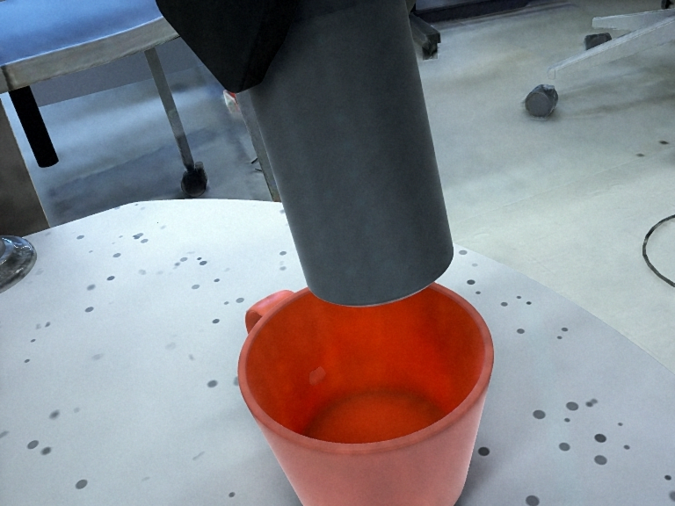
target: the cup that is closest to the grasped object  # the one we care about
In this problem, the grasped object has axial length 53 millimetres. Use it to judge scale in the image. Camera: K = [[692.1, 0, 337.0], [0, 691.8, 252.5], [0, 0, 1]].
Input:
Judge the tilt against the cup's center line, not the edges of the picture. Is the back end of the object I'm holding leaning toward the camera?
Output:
No.
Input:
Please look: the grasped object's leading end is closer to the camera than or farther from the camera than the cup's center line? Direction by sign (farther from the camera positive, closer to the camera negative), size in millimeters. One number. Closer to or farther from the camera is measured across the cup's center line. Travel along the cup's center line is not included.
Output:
-11.7
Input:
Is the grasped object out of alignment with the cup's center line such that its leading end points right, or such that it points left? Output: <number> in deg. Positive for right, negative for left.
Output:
7
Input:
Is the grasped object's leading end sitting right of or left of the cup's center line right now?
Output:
Right
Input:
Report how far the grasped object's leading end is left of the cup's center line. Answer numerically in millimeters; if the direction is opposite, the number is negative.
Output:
-5.6
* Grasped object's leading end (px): (381, 272)
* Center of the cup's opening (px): (363, 347)
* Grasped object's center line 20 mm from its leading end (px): (356, 174)
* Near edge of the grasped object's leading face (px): (386, 309)
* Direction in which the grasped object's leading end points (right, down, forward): [0.24, 0.87, 0.43]
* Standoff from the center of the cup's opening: 28.9 mm
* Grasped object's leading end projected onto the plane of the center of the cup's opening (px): (393, 382)
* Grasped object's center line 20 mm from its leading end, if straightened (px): (370, 178)
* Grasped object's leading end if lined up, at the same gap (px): (348, 241)
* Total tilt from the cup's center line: 11°
